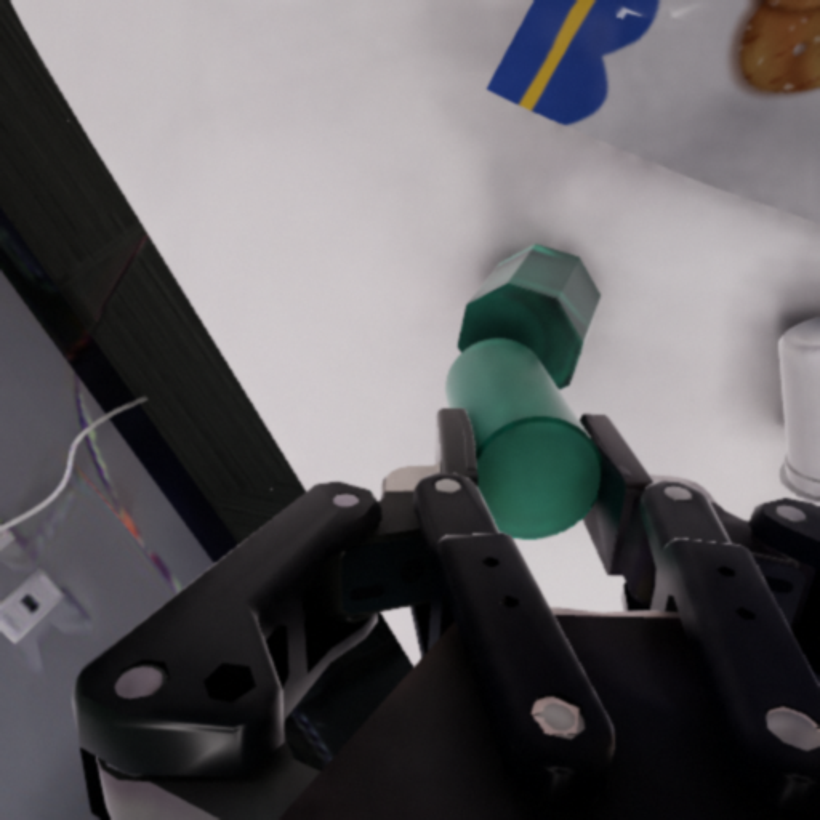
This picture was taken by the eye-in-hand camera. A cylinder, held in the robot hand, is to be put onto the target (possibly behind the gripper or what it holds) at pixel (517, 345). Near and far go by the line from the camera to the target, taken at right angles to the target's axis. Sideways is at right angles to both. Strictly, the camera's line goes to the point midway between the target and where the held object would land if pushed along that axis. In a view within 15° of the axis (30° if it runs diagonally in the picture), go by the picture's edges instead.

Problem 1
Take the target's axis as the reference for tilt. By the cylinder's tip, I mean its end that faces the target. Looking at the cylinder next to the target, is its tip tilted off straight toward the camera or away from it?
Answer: Its tip is tilted off away from the camera.
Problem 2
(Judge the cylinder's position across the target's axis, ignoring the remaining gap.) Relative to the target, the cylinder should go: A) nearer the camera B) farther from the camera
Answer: A
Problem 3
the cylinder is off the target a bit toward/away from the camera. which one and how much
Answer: away, 6 mm
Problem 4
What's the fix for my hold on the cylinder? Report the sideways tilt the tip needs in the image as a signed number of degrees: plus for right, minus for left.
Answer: 16°
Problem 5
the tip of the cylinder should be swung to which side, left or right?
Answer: right
